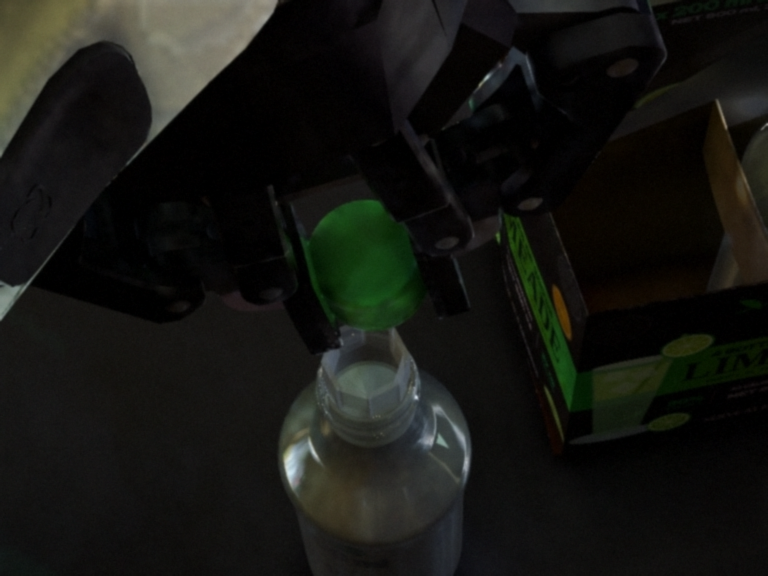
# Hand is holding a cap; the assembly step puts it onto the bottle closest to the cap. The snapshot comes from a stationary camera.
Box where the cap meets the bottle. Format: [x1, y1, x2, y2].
[210, 150, 540, 480]
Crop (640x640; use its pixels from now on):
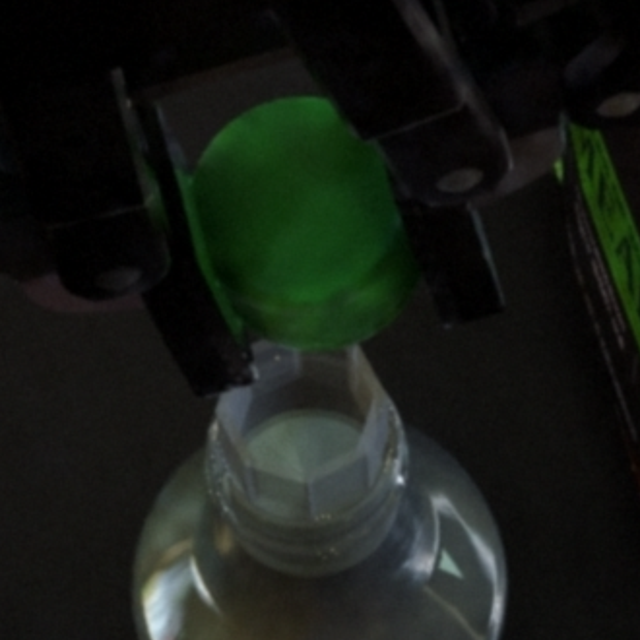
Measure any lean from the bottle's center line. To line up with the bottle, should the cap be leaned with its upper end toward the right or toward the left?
Its upper end should be leaned toward the right.
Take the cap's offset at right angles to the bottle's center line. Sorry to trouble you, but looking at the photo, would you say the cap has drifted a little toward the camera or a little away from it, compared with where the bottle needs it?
away
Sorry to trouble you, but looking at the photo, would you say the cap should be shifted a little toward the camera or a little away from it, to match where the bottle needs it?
toward
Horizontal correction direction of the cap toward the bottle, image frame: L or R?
L
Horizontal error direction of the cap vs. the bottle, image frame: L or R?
R
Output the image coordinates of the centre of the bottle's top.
(301, 403)
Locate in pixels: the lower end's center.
(320, 251)
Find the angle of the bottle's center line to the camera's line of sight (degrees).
21°
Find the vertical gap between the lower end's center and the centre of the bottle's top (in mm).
13 mm
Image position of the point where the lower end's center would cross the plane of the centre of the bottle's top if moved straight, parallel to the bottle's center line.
(324, 295)
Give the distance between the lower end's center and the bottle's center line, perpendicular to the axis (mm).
14 mm
